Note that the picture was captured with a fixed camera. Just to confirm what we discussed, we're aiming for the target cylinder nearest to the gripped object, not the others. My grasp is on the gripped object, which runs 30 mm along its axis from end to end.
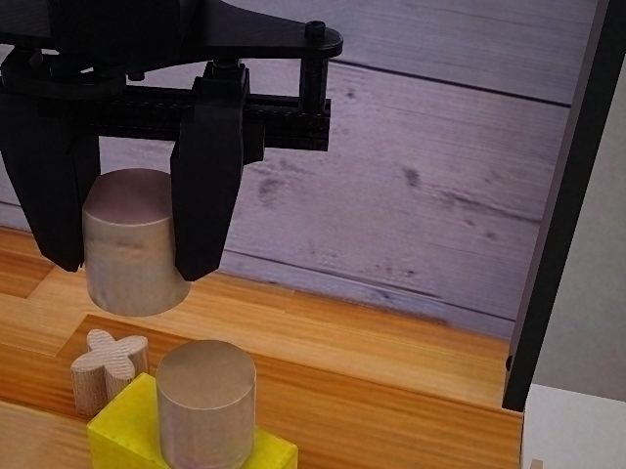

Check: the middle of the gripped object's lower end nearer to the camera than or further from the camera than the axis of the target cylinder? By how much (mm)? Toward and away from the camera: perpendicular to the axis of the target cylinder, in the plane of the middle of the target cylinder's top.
16.3 mm further
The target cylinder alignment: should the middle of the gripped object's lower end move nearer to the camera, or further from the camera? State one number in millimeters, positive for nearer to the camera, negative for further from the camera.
16.3
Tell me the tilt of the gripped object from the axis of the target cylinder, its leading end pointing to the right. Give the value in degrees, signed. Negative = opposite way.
0
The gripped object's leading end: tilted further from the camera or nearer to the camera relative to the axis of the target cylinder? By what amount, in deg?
1° nearer
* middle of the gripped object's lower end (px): x=140, y=285
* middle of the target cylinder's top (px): x=206, y=372
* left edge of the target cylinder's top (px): x=154, y=375
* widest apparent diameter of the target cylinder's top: 101 px
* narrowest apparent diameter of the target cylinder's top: 70 px
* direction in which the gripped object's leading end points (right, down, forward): [-0.06, 0.82, 0.56]
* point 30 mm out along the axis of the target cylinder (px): x=205, y=290
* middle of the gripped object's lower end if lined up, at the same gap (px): x=205, y=319
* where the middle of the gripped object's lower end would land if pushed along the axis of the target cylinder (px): x=143, y=337
